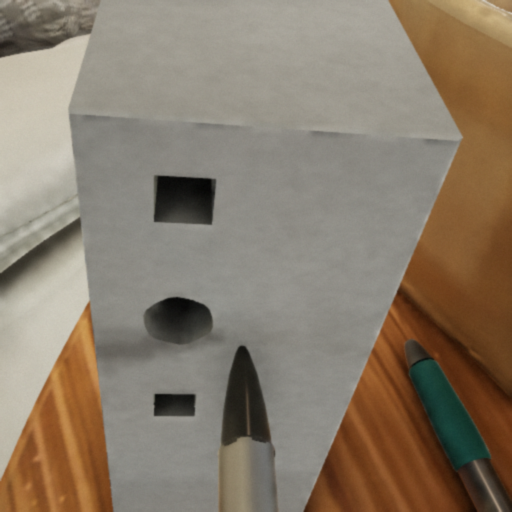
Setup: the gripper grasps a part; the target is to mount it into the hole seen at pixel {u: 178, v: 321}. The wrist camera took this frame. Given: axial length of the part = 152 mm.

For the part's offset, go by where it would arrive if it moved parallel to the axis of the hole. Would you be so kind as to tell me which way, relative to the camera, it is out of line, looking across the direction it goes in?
Away from the camera

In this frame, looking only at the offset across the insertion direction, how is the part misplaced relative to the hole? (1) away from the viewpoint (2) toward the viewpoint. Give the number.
1

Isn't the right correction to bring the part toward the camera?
Yes

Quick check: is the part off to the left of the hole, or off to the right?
It's off to the right.

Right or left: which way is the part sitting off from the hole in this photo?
right

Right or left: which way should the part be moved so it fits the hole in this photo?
left
